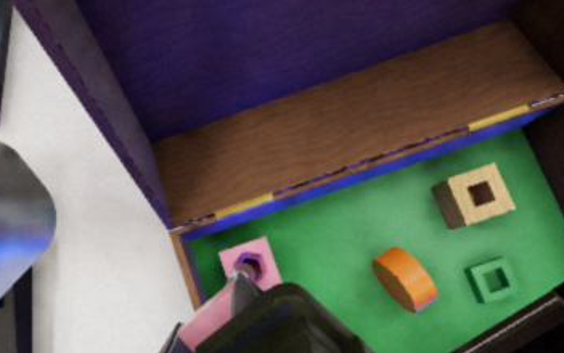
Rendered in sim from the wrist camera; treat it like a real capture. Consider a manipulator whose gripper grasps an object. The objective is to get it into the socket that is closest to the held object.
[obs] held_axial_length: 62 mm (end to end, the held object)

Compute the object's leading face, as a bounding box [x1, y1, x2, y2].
[232, 262, 255, 284]
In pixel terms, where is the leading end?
(243, 273)
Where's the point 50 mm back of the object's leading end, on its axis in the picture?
(220, 311)
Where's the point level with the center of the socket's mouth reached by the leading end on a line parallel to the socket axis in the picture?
(243, 273)
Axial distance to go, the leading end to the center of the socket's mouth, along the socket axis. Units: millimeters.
Unclear from nearly end-on: about 0 to 9 mm. A look from the side would settle it.
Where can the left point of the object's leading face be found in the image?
(232, 272)
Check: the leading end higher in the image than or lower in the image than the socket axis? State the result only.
lower
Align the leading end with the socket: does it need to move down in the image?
no
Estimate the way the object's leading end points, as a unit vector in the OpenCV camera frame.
[0.26, -0.20, 0.95]
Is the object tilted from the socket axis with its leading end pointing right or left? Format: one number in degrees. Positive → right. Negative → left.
11
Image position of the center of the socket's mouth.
(250, 268)
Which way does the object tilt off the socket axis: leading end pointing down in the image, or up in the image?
up
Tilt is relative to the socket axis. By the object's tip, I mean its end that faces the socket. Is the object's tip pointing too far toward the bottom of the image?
No
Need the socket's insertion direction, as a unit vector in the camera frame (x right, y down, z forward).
[0.08, 0.14, 0.99]
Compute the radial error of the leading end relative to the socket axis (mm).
4.3 mm
